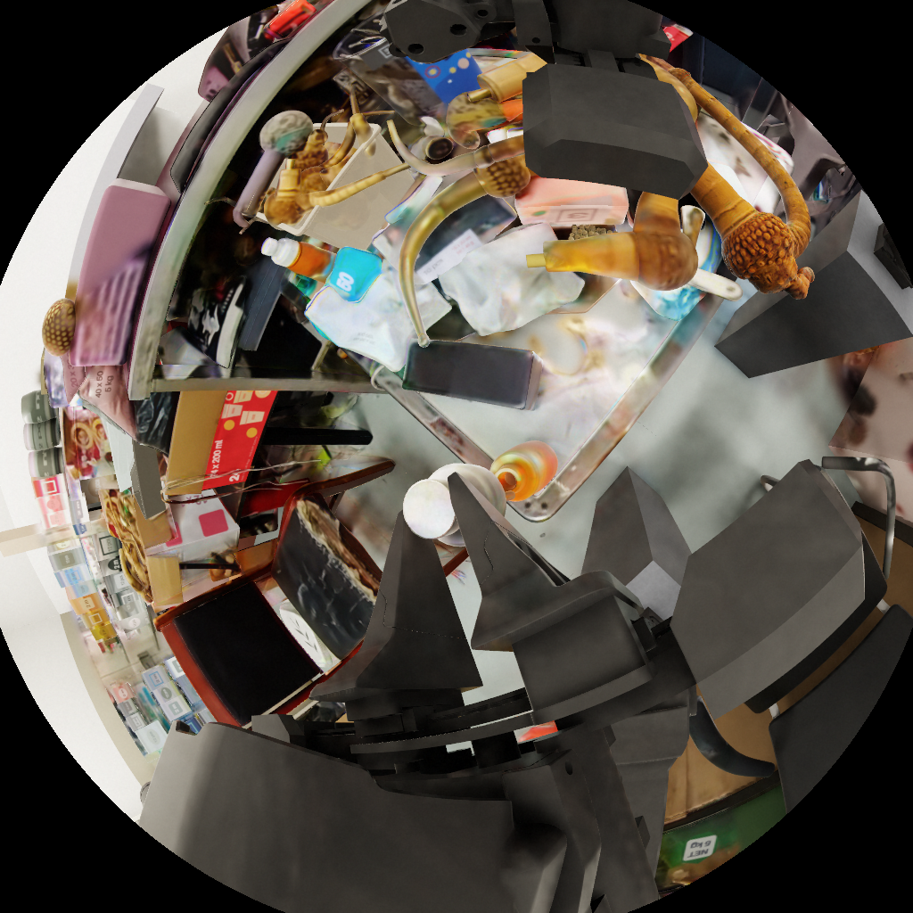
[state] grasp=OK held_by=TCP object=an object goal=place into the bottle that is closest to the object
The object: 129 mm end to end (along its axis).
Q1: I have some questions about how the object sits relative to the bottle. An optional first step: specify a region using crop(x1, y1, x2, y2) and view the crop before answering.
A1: crop(470, 440, 570, 540)
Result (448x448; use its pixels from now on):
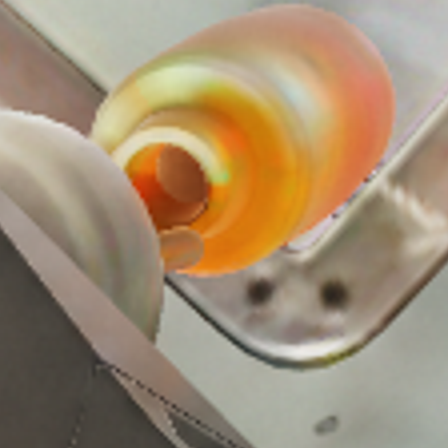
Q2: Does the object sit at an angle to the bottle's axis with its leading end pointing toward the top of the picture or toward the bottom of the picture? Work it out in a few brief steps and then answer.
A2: Leading end at (185, 247)
50 mm back along its center line: (91, 261)
If it were straight, that would be at (74, 332)
The difference has a component of 70.4 px toward the top of the picture
At about 7.26 px/mm, that's 70.4 / 7.26 = 9.7 mm
Its rear end leans asin(9.7 / 50) = 11° that way, so its leading end points toward the bottom of the picture
Answer: Down
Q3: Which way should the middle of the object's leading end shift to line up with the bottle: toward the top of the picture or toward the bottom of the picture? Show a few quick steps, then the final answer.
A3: Leading end at (185, 247), bottle at (164, 186)
Gap along the axis ≈ 4.3 mm
Pushed straight in, it lands at (193, 241)
Its miss has a component of 52.9 px toward the bottom of the picture
Scale that way ≈ 5.89 px/mm
Offset = 52.9 / 5.89 = 9.0 mm
Answer: Up
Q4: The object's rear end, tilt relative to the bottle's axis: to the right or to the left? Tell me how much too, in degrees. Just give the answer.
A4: 2 degrees right
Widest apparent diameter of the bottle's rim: 88 px
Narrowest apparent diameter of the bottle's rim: 82 px
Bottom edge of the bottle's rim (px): (163, 229)
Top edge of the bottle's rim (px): (165, 142)
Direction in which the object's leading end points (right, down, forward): [0.40, 0.07, 0.91]
